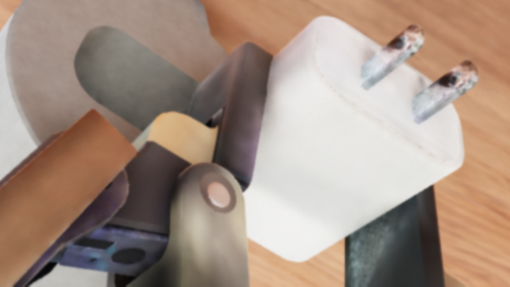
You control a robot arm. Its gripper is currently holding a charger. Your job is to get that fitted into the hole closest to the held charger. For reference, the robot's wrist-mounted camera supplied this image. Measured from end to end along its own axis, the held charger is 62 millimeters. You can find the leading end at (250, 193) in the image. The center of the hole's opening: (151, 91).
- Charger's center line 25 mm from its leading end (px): (317, 143)
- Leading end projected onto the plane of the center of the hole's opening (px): (244, 198)
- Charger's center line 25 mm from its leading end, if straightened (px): (322, 138)
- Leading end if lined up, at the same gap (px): (157, 86)

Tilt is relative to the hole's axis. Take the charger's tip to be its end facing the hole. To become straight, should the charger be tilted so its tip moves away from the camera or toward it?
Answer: It should be tilted so its tip moves toward the camera.

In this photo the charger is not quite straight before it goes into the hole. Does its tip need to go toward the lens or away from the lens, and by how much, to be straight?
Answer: Toward the lens, 6°

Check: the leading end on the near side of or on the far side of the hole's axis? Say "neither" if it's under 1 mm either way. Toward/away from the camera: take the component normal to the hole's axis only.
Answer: neither

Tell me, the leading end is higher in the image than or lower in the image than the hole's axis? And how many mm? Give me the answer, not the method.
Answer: 34 mm lower

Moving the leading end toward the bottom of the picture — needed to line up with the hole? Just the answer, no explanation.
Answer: No
